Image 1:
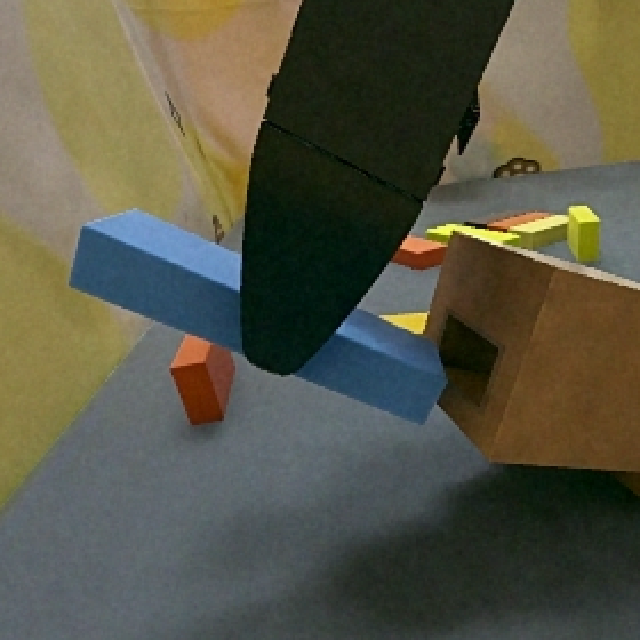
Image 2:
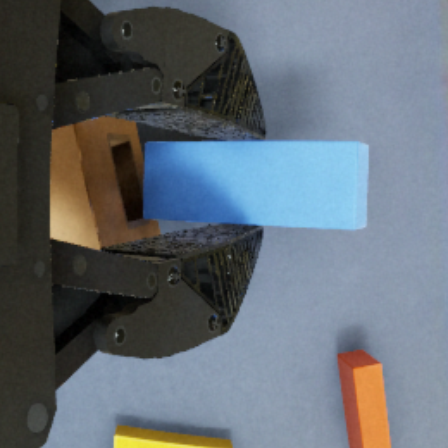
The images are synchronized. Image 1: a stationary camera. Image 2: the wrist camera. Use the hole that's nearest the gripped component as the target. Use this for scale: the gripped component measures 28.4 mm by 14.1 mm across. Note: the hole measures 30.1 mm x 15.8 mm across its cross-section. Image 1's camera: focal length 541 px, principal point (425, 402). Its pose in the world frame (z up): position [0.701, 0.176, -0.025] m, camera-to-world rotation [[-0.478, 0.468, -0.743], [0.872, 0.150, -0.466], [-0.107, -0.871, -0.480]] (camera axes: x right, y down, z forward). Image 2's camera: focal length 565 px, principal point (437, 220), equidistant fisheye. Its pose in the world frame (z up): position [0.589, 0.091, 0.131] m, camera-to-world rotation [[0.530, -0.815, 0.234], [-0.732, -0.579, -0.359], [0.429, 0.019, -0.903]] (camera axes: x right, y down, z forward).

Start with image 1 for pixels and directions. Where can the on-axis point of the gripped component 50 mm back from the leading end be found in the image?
(247, 304)
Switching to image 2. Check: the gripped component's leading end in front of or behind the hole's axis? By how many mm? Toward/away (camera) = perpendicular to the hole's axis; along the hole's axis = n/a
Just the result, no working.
behind, 9 mm
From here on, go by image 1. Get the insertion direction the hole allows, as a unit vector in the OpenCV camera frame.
[0.89, 0.10, 0.44]
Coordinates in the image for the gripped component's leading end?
(429, 381)
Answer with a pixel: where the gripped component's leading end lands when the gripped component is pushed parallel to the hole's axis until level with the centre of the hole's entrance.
(450, 384)
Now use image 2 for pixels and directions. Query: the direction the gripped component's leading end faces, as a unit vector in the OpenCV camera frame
[-0.99, -0.04, 0.13]
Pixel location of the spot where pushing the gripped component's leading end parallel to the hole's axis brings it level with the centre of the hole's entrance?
(140, 184)
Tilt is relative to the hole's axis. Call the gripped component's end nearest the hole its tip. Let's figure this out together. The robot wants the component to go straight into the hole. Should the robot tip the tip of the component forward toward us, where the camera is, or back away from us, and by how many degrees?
Forward toward us, 12 degrees.
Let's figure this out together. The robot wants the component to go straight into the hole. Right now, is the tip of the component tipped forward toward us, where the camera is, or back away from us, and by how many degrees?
Back away from us, 12 degrees.
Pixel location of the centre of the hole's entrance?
(128, 180)
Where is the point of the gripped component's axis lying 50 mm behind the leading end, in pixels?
(269, 183)
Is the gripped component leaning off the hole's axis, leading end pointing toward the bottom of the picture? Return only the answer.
no
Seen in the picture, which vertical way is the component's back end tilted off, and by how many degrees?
Down, 13°
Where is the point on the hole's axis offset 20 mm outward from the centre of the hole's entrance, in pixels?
(174, 166)
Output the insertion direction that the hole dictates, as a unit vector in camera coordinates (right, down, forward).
[-0.97, 0.22, -0.02]
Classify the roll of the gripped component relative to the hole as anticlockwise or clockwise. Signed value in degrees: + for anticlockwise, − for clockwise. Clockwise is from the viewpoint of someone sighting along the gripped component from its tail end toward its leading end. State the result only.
-5
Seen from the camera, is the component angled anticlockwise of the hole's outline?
No
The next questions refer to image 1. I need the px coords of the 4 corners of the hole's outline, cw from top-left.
(449, 313), (499, 348), (479, 408), (433, 364)
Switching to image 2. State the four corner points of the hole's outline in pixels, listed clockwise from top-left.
(109, 140), (129, 140), (146, 217), (127, 222)
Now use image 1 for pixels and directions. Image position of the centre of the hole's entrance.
(463, 357)
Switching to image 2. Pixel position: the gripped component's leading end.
(153, 180)
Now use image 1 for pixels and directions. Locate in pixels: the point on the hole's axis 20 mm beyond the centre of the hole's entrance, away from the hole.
(393, 346)
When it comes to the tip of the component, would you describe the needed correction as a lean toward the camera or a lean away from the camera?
Away
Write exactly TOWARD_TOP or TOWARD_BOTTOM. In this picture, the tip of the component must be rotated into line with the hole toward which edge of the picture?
TOWARD_TOP
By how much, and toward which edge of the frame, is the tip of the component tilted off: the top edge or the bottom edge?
14° toward the bottom edge
